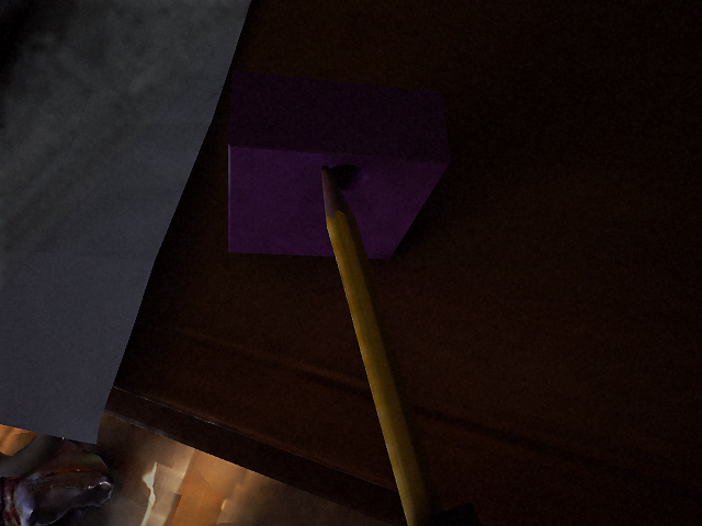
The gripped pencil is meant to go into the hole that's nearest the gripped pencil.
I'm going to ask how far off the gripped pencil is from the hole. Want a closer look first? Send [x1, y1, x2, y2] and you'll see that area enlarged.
[250, 110, 420, 280]
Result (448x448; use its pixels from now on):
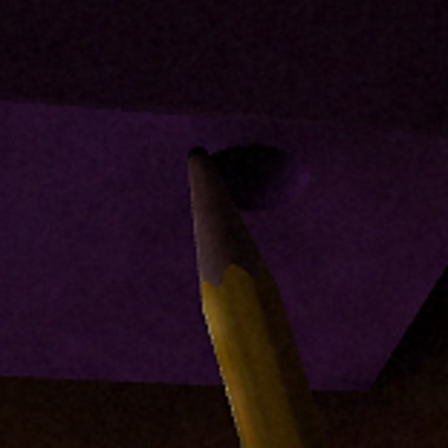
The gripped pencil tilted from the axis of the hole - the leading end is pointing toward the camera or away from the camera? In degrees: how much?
Away, 3°
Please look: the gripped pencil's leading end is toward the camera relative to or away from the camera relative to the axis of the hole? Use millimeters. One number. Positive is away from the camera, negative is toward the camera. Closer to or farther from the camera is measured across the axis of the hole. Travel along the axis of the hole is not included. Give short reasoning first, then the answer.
Leading end at [196, 148], hole at [250, 179]
Gap along the axis ≈ 1.8 mm
Pushed straight in, it lands at [195, 133]
Its miss has a component of 47.7 px toward the camera
Scale that way ≈ 5.61 px/mm
Offset = 47.7 / 5.61 = 8.5 mm
Answer: -8.5
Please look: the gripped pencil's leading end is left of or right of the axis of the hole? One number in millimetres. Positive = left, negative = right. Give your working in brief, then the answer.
Leading end at [196, 148], hole at [250, 179]
Gap along the axis ≈ 1.8 mm
Pushed straight in, it lands at [195, 133]
Its miss has a component of 53.0 px left
Scale that way ≈ 10.12 px/mm
Offset = 53.0 / 10.12 = 5.2 mm
Answer: 5.2
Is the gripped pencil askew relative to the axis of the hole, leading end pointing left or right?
Left
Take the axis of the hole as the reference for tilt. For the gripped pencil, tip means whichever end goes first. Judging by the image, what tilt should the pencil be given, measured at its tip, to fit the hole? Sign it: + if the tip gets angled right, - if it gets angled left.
12°
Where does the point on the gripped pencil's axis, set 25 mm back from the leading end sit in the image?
[259, 371]
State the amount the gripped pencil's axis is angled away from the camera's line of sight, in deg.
54°
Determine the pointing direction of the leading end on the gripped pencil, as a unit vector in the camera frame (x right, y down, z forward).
[-0.24, -0.87, 0.43]
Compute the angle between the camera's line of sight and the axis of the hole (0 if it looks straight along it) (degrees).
57°
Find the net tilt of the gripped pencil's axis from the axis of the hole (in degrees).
12°
